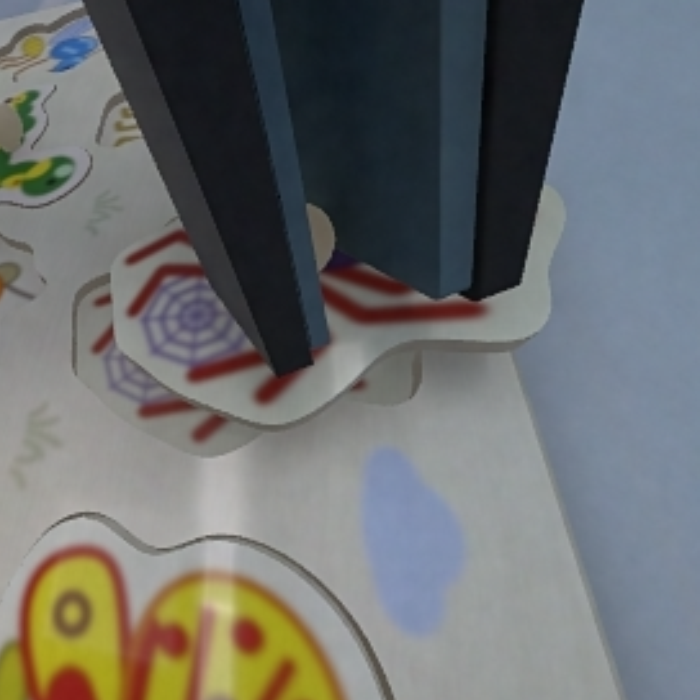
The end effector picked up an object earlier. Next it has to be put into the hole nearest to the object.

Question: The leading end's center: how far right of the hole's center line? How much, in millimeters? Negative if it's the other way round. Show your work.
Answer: Leading end at (289, 263), hole at (232, 307)
Gap along the axis ≈ 8.4 mm
Pushed straight in, it lands at (282, 294)
Its miss has a component of 47.5 px right
Scale that way ≈ 5.29 px/mm
Offset = 47.5 / 5.29 = 9.0 mm
So: 9.0
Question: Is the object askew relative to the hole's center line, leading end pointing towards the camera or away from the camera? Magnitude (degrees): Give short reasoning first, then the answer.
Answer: If it were straight, the object would be seen about 45° from end-on
It's seen about 40° from end-on
Its top leans 45 - 40 = 5° towards the camera, so its leading end points away from the camera
So: away, 5°
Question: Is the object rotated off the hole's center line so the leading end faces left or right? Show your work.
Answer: Leading end at (289, 263)
10 mm back along its center line: (290, 222)
If it were straight, that would be at (301, 217)
The difference has a component of 9.7 px left
At about 6.87 px/mm, that's 9.7 / 6.87 = 1.4 mm
Its top leans asin(1.4 / 10) = 8° that way, so its leading end points right
So: right
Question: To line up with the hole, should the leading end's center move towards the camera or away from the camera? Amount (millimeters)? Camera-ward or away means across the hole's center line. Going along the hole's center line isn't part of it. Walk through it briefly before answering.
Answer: Leading end at (289, 263), hole at (232, 307)
Gap along the axis ≈ 8.4 mm
Pushed straight in, it lands at (282, 294)
Its miss has a component of 17.0 px away from the camera
Scale that way ≈ 3.92 px/mm
Offset = 17.0 / 3.92 = 4.3 mm
So: towards, 4.3 mm
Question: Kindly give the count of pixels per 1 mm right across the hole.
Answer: 5.1
